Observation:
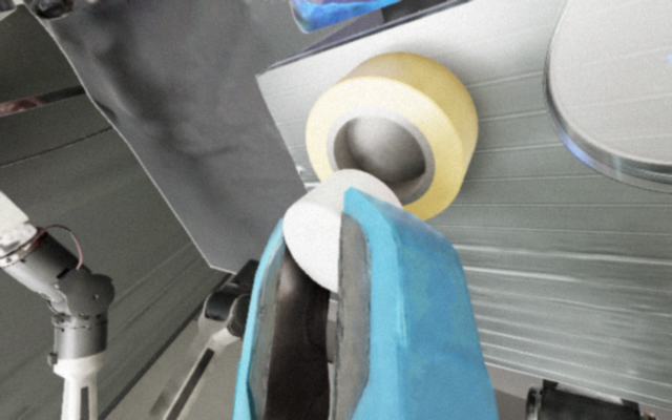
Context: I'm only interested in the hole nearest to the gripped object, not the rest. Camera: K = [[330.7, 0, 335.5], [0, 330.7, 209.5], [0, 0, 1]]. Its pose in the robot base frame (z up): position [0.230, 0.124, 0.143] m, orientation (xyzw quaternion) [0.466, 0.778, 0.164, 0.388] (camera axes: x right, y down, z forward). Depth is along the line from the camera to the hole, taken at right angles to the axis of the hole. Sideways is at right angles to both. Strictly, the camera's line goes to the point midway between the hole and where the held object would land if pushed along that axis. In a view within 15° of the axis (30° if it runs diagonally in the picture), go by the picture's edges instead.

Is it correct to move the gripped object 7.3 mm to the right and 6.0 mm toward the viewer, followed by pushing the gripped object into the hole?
No. That move goes the wrong way. Swing the gripped object's back end 11° to the right and 2° away from the viewer, pivoting on its leading end. Shift the gripped object 7.3 mm to the left and 6.0 mm toward the viewer. Then push it straight in.

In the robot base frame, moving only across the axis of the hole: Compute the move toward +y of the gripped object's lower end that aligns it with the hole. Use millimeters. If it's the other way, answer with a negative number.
-6.8

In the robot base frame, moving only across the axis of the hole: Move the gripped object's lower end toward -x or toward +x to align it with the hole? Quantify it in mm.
-x, 6.6 mm

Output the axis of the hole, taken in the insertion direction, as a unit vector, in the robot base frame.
[0.00, 0.00, -1.00]

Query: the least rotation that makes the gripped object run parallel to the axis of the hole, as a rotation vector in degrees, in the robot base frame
[-10, 3, 0]
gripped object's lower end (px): [361, 215]
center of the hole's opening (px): [376, 161]
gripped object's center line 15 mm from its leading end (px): [339, 235]
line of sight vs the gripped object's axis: 46°
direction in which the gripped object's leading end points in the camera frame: [0.58, -0.48, 0.66]
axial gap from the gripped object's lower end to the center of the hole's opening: 26.1 mm
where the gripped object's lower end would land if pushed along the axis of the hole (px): [384, 179]
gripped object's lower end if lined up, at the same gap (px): [351, 196]
